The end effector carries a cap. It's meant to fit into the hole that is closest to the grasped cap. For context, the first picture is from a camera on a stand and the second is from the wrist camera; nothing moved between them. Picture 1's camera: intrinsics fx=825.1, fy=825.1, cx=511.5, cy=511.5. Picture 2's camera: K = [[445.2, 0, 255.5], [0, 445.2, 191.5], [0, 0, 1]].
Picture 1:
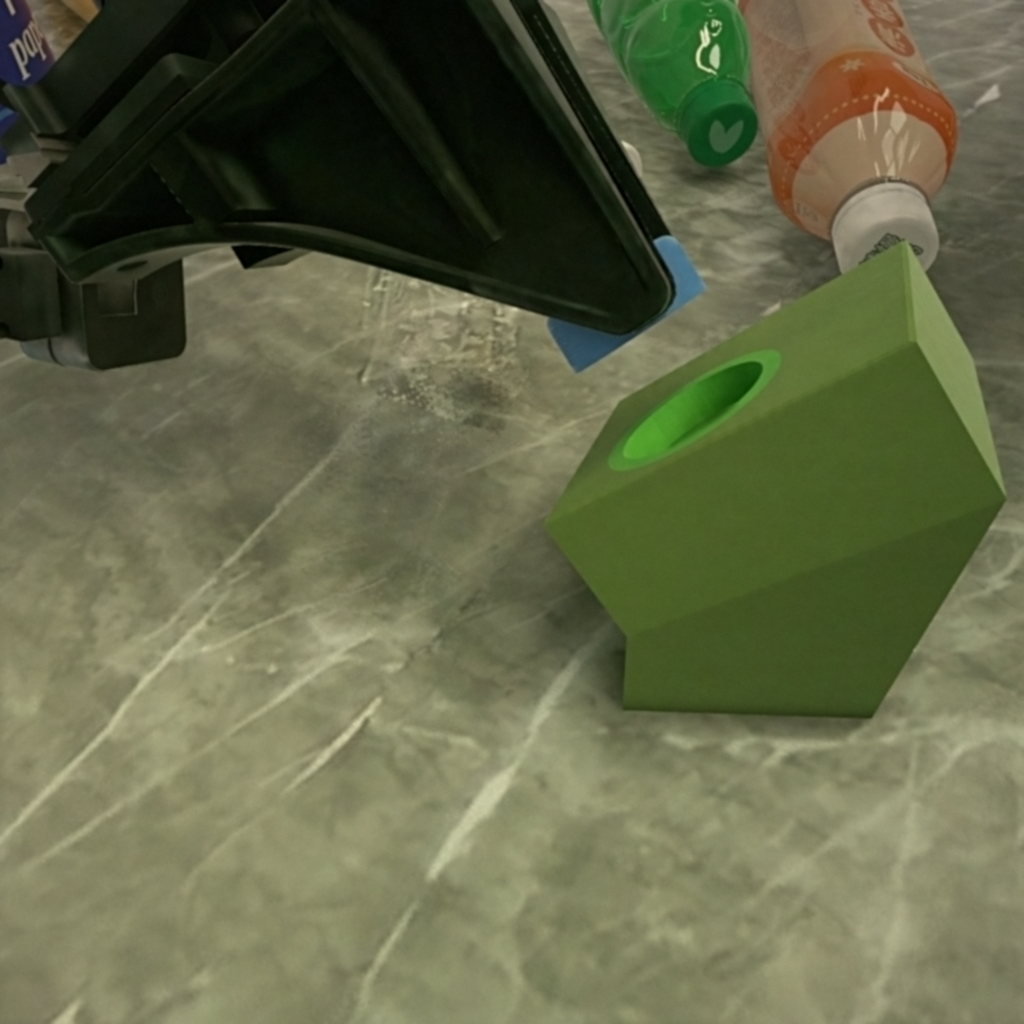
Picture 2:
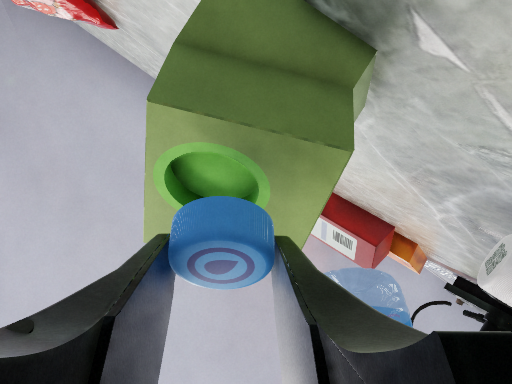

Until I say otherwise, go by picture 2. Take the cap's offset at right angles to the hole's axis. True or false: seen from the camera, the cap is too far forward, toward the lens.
True
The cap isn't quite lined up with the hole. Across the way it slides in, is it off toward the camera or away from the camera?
toward
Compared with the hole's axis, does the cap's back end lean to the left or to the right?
right
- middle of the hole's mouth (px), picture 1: [690, 409]
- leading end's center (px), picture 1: [639, 332]
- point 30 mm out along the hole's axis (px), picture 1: [612, 292]
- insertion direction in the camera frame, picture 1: [0.59, 0.77, 0.24]
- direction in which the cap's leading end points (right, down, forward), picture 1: [0.55, 0.83, 0.12]
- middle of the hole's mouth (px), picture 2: [211, 186]
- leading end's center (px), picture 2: [223, 229]
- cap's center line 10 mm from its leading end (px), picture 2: [221, 255]
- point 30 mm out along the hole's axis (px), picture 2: [192, 257]
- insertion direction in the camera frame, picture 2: [0.13, -0.74, 0.66]
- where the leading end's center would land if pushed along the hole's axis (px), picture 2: [232, 186]
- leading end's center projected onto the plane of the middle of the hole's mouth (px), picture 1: [686, 401]
